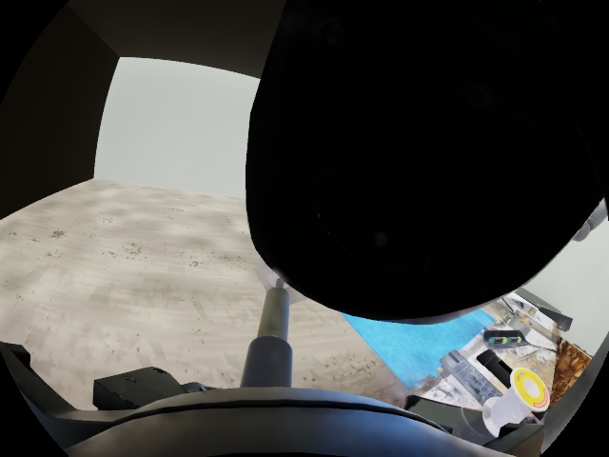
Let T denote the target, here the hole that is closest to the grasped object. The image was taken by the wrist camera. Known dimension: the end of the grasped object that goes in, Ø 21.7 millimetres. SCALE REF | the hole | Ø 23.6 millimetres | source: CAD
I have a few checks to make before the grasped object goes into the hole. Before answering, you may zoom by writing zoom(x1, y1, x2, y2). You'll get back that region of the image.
zoom(240, 240, 340, 340)
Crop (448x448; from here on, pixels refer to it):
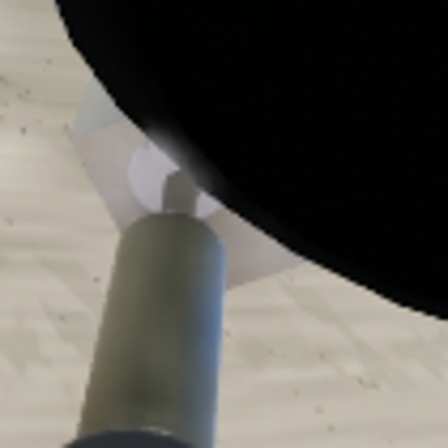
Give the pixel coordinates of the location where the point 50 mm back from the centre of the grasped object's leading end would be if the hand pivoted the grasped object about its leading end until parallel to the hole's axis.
(167, 320)
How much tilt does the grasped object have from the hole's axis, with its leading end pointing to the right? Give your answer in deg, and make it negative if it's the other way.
+1
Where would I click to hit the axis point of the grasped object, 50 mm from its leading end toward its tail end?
(160, 332)
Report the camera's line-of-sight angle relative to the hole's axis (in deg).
29°
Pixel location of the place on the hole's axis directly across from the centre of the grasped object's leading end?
(181, 183)
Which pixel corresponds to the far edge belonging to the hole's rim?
(177, 220)
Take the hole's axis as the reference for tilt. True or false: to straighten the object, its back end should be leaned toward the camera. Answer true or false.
true
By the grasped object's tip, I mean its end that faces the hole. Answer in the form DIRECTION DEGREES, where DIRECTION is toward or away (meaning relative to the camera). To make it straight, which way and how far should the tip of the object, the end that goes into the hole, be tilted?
away 3
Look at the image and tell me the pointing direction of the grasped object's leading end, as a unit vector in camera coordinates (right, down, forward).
[-0.01, -0.33, 0.94]
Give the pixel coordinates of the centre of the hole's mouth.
(182, 175)
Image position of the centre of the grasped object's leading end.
(181, 184)
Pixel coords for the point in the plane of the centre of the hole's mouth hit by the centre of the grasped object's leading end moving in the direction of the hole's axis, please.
(182, 176)
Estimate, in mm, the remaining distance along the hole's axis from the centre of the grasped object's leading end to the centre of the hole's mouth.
4 mm
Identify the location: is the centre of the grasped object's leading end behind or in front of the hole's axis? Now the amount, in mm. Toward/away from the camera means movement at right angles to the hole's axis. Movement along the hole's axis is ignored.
0 mm
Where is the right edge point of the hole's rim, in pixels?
(235, 181)
